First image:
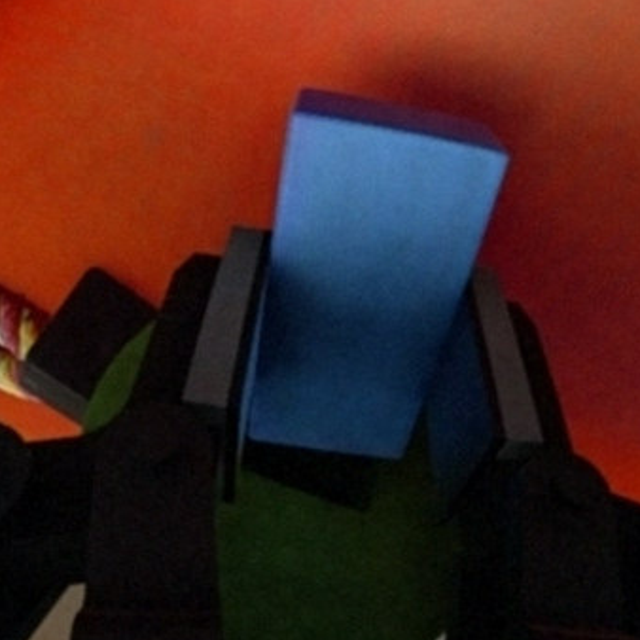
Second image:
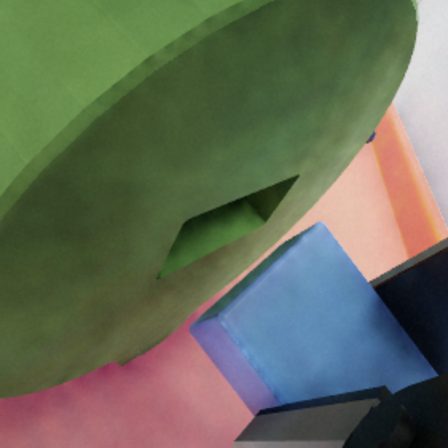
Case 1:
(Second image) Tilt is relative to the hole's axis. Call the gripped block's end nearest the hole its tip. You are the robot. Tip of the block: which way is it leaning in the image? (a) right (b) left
a
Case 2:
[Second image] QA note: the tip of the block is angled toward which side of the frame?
Right
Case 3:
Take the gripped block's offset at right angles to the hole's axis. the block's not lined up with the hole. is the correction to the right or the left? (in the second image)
to the right
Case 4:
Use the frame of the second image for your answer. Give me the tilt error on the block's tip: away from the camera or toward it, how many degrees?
Toward the camera, 15°
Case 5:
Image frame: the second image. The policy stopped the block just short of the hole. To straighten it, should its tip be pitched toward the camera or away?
Its tip should be pitched away from the camera.
